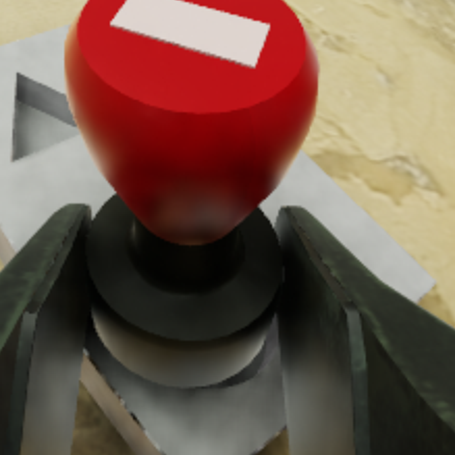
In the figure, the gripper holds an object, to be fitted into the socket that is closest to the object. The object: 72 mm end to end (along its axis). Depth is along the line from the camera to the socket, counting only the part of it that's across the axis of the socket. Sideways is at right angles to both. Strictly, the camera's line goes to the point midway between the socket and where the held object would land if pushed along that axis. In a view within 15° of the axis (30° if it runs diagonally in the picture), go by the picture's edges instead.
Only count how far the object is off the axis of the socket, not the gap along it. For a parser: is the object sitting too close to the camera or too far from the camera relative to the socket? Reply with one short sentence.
It is too close to the camera.
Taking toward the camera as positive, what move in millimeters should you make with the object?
-4.8 mm
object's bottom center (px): (179, 304)
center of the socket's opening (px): (198, 304)
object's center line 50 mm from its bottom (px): (178, 149)
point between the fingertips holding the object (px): (183, 199)
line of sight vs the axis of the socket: 29 degrees
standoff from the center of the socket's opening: 4.9 mm
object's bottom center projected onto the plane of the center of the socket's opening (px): (175, 314)
